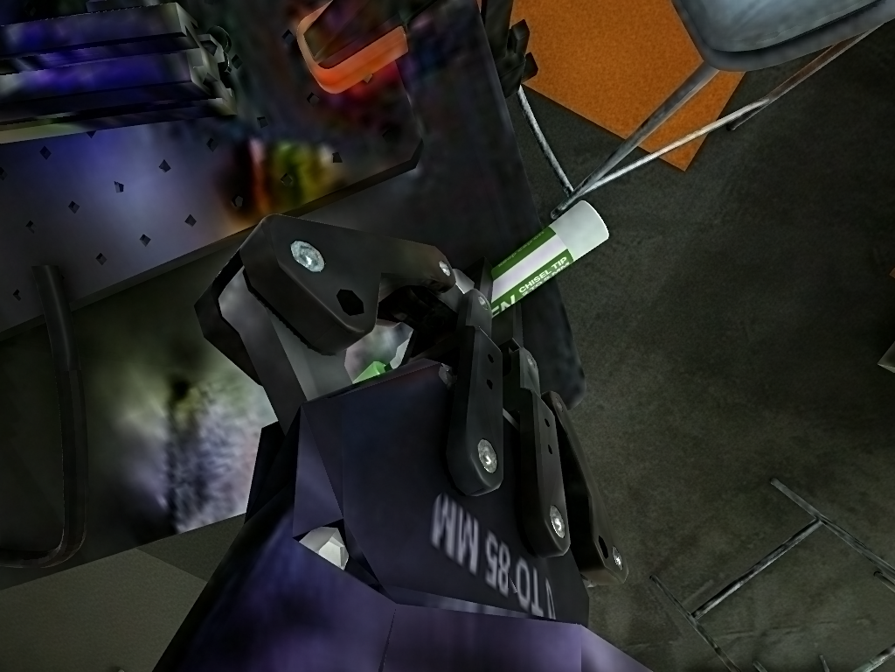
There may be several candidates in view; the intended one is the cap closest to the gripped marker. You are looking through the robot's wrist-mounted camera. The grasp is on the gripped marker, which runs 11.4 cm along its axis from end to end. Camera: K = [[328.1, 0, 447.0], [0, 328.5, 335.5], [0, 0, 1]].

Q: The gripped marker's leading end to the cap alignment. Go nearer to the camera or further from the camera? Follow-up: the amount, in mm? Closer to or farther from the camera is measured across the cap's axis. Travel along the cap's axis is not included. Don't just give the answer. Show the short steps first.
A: Leading end at [387, 370], cap at [386, 373]
Gap along the axis ≈ 3.3 mm
Pushed straight in, it lands at [382, 375]
Its miss has a component of 3.8 px nearer to the camera
Scale that way ≈ 0.75 px/mm
Offset = 3.8 / 0.75 = 5.1 mm
Final answer: 5.1 mm further

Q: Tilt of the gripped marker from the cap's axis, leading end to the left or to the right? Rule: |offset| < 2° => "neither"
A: Left

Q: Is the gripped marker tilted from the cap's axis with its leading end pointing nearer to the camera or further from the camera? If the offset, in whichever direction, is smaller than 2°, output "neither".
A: Further
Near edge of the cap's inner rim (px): [382, 376]
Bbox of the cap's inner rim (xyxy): [376, 363, 396, 382]
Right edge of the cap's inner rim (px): [395, 382]
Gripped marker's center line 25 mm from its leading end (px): [425, 342]
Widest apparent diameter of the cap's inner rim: 26 px
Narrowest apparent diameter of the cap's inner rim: 10 px
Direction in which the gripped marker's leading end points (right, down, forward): [-0.78, 0.56, 0.29]
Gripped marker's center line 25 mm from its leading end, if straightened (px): [421, 335]
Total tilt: 12°
